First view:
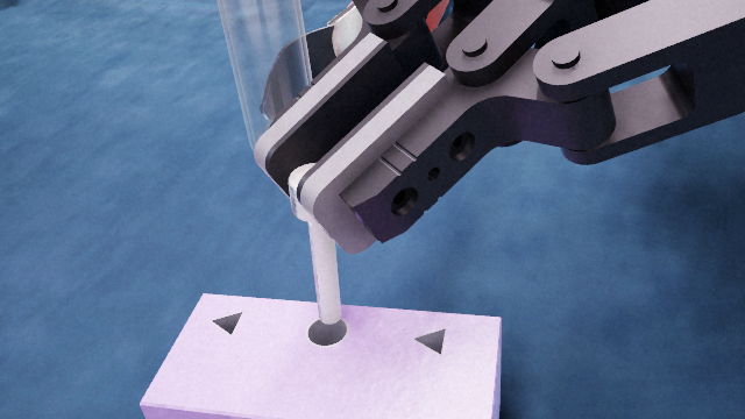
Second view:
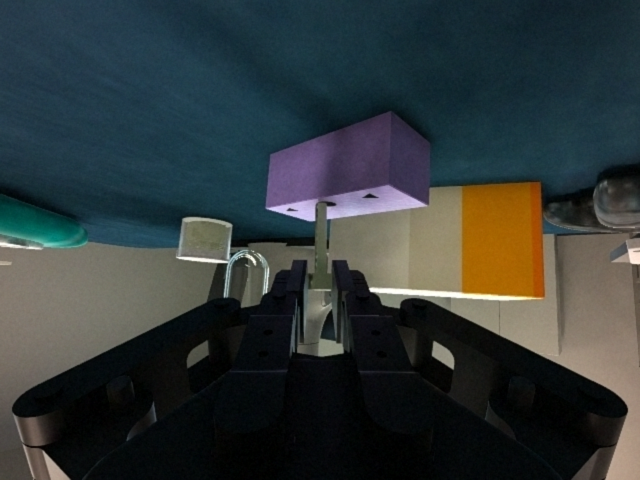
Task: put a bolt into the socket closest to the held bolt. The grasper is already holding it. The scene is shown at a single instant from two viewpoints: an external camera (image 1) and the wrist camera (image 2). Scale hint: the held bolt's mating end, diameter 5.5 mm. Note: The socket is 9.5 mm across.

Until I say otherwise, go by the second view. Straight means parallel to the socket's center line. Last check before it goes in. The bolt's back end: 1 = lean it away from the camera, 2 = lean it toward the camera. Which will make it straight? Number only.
1
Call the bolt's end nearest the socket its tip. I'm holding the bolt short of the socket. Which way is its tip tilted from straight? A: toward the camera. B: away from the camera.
B
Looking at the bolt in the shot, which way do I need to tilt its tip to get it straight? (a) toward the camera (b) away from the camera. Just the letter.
a
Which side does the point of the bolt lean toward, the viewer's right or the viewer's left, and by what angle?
The viewer's left, 3°
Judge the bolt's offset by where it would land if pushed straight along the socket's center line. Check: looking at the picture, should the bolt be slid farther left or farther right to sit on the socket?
Farther right
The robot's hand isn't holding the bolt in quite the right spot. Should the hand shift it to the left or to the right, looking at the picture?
It should shift it to the right.
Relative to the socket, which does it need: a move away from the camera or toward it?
away
